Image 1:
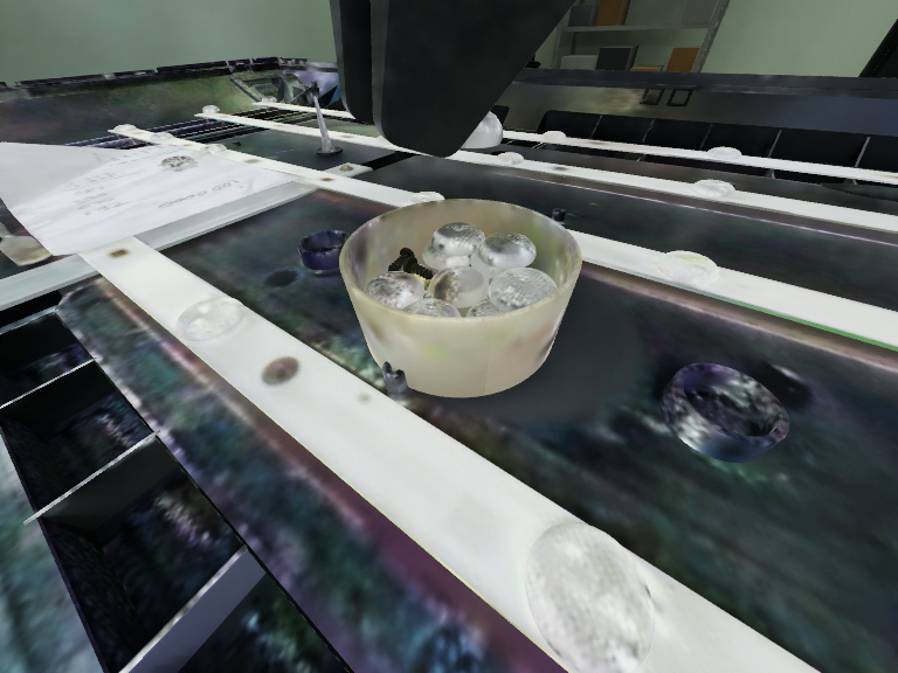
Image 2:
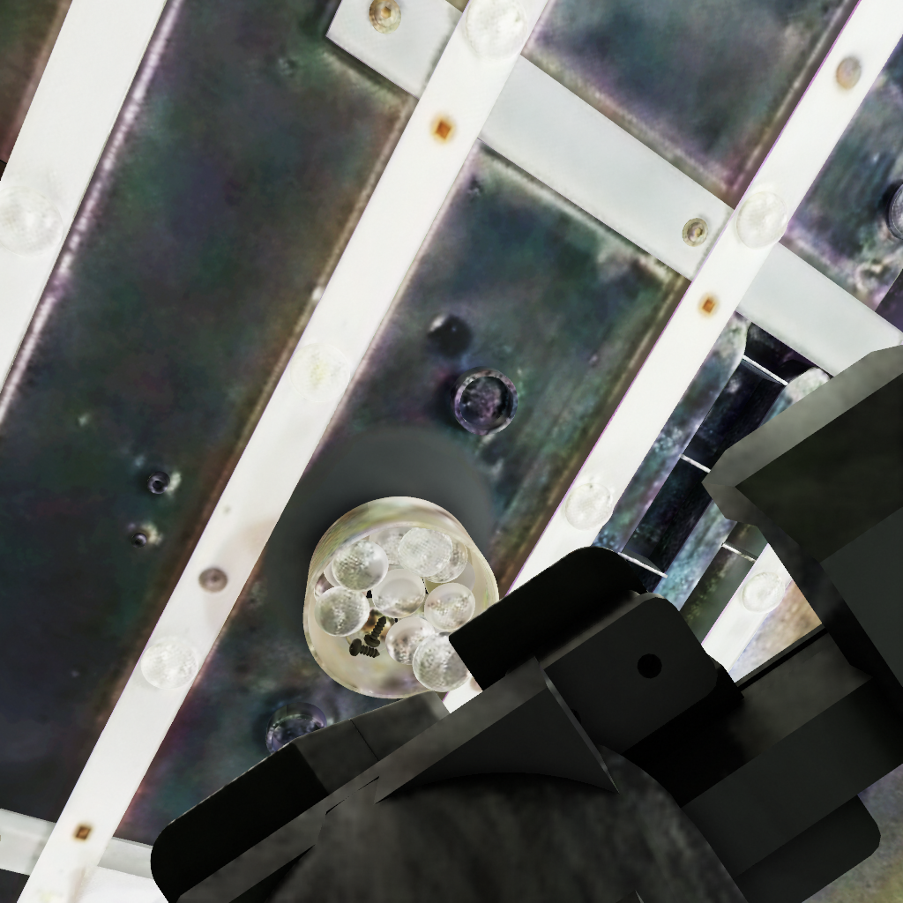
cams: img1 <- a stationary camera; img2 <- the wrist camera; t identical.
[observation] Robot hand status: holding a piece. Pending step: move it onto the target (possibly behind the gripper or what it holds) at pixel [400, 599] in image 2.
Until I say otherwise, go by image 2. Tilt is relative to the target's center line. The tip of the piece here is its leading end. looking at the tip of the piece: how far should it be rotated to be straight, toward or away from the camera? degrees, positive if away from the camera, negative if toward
-5.7°

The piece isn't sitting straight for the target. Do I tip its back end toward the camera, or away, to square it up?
Away

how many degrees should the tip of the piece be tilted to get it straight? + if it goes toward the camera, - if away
+5.7°

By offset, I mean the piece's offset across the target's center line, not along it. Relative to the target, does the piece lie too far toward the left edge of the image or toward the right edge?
It lies too far toward the right edge.

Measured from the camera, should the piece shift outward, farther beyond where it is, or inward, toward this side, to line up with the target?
Inward

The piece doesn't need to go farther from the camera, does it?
No, it doesn't.

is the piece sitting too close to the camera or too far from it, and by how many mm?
too far from the camera, 2 mm
